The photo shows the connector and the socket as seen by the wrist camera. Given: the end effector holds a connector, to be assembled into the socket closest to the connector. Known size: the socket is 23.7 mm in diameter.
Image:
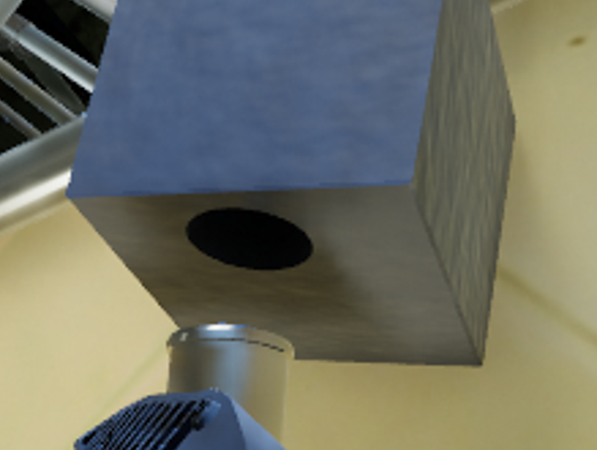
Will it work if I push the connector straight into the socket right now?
No. Swing the connector's rear end 7° left and 6° toward the camera, pivoting on its leading end. Move the connector 0.7 mm away from the camera. Then push it straight in.
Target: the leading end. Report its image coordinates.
[231, 329]
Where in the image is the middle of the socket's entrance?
[248, 240]
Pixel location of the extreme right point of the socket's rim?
[312, 252]
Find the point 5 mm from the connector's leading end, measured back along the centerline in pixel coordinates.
[229, 356]
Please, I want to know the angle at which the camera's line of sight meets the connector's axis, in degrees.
73
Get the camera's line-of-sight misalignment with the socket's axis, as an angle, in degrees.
63
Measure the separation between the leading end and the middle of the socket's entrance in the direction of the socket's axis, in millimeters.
18.6
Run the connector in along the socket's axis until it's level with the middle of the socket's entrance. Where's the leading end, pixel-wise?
[250, 239]
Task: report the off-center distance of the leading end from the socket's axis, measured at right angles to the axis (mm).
0.7
